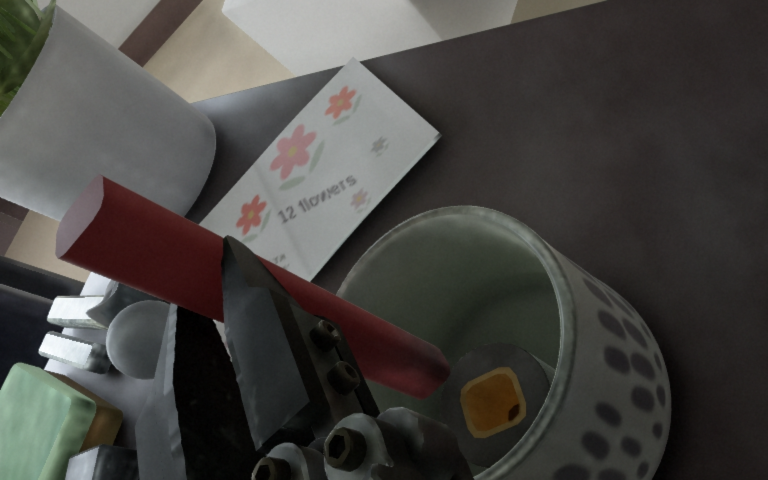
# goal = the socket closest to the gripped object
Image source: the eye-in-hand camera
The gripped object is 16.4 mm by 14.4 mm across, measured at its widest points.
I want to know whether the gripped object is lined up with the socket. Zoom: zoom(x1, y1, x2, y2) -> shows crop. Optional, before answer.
zoom(290, 220, 550, 480)
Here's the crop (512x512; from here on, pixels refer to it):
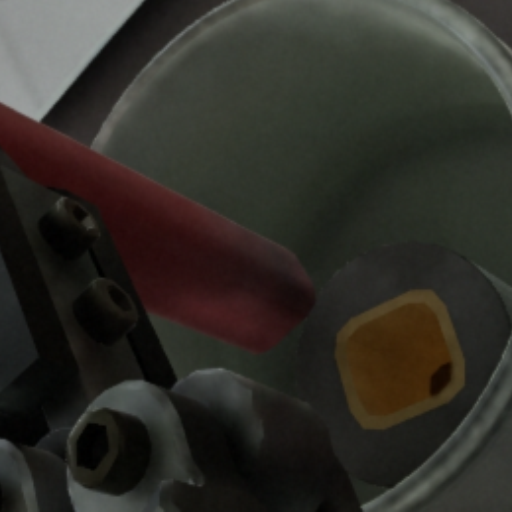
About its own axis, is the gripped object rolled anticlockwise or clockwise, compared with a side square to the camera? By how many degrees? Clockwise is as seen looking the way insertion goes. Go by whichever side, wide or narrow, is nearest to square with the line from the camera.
30° clockwise
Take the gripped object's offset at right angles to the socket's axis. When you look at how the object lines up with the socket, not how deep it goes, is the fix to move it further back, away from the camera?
No
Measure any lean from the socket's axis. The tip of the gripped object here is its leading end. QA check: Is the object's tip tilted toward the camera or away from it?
The tip is tilted 2° toward the camera.
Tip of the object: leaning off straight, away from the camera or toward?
Toward
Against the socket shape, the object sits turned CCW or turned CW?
CCW
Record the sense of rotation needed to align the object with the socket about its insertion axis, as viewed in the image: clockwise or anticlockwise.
clockwise
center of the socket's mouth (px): (397, 358)
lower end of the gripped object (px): (270, 300)
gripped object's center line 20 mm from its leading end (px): (199, 268)
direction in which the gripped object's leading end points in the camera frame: [0.62, 0.41, 0.67]
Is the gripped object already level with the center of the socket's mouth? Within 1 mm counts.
no
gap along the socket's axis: 24.6 mm
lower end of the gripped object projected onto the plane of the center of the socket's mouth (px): (342, 333)
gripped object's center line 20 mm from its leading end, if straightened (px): (202, 268)
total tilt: 2°
